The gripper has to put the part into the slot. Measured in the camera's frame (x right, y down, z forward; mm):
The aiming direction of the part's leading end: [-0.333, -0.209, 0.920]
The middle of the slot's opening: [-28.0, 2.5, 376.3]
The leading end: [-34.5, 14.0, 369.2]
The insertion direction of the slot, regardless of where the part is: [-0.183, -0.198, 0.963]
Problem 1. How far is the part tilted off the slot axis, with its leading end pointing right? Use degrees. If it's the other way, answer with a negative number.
-8.9
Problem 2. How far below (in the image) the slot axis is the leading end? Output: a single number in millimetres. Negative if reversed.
10
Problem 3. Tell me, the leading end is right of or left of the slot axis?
left
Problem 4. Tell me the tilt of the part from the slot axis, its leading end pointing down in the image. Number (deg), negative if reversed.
-1.1
